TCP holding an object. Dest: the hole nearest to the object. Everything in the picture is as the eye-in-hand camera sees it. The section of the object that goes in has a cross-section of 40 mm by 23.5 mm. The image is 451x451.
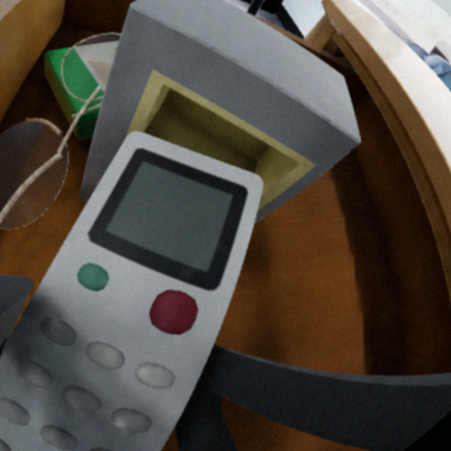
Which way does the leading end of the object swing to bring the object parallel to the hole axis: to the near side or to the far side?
Far side

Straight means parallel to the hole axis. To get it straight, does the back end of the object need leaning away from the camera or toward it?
Toward the camera

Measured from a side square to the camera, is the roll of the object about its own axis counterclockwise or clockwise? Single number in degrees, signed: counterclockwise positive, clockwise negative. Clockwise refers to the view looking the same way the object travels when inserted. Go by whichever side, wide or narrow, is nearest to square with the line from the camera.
+2

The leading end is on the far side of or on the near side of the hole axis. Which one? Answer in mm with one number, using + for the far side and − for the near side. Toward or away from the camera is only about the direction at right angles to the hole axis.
+7.2

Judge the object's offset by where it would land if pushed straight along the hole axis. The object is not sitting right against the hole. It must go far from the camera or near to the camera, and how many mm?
Near to the camera, by 7.2 mm.

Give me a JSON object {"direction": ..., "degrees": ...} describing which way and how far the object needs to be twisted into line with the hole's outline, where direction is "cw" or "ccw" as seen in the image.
{"direction": "cw", "degrees": 13}

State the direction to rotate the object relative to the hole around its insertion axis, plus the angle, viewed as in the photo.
clockwise, 13°
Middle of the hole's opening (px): (212, 154)
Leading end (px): (191, 173)
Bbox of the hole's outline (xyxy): [135, 83, 300, 206]
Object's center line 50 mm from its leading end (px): (120, 330)
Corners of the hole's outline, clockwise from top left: (163, 83), (300, 163), (247, 206), (135, 144)
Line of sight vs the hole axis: 46 deg
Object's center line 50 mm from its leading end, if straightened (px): (118, 329)
